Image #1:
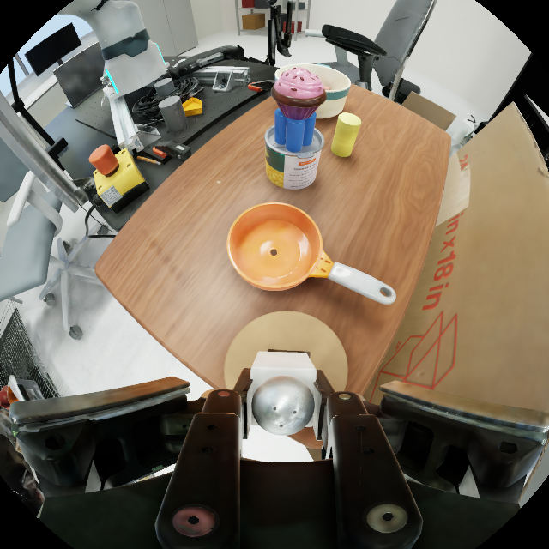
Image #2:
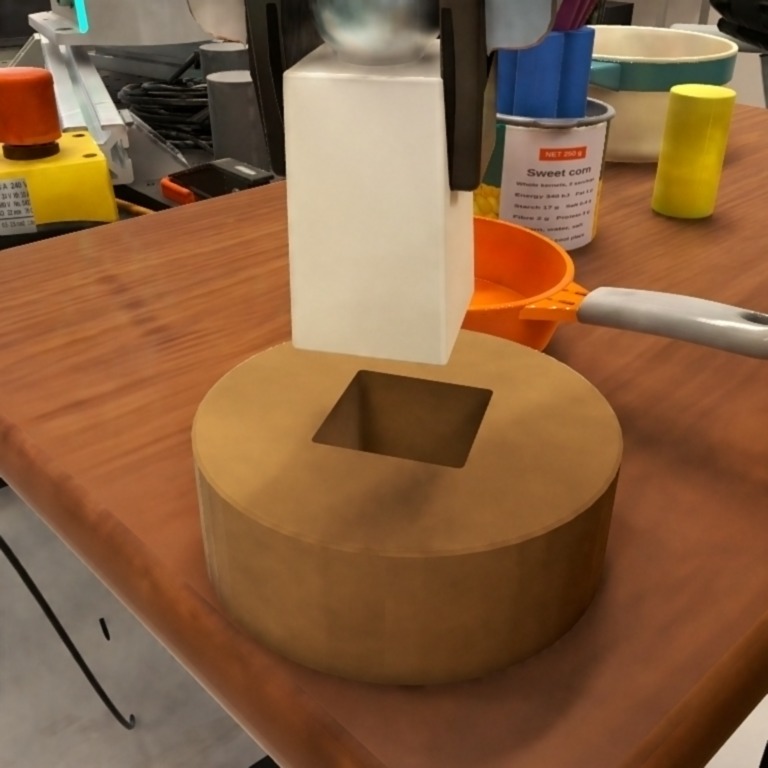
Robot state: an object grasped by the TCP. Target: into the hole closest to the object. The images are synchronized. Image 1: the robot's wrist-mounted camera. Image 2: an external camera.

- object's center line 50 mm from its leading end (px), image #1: (282, 395)
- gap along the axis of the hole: 24.6 mm
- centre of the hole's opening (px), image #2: (406, 414)
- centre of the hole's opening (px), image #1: (286, 372)
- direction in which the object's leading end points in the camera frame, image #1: [0.02, 0.24, 0.97]
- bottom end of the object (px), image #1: (281, 376)
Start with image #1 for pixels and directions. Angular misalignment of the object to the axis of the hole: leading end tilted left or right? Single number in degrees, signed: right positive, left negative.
+1
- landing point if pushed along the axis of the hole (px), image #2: (386, 412)
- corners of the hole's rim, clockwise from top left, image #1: (266, 348), (310, 351), (307, 394), (262, 392)
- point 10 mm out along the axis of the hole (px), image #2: (407, 377)
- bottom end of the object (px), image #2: (387, 319)
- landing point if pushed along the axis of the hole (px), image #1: (280, 372)
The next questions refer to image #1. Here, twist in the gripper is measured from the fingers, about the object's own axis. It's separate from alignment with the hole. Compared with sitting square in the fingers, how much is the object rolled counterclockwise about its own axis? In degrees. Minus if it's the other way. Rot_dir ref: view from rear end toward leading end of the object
0
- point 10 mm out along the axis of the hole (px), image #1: (287, 373)
